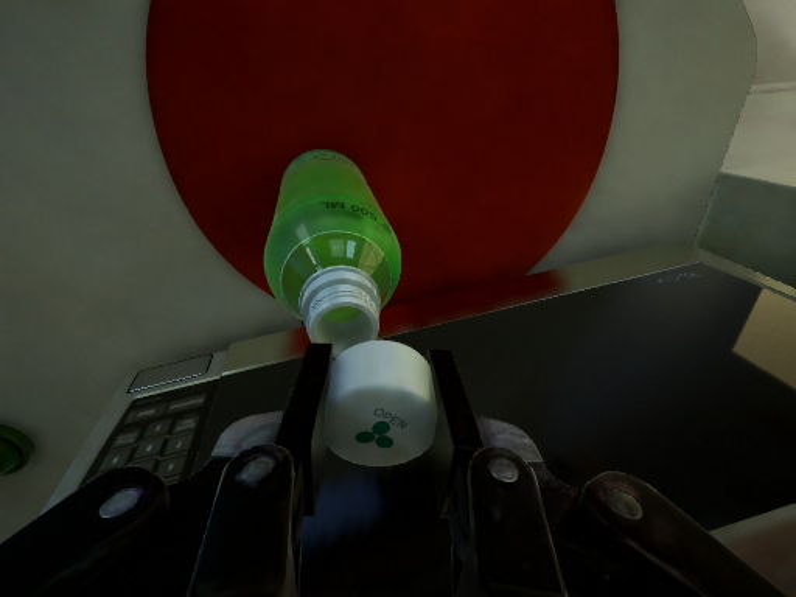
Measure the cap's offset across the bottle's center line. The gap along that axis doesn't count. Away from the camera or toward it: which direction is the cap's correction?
Away from the camera.

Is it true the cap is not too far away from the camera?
Yes

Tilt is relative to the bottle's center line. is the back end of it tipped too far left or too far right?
left

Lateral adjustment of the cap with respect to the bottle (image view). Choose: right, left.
Left

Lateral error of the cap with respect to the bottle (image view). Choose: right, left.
Right

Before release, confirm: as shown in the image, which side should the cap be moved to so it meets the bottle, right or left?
Left
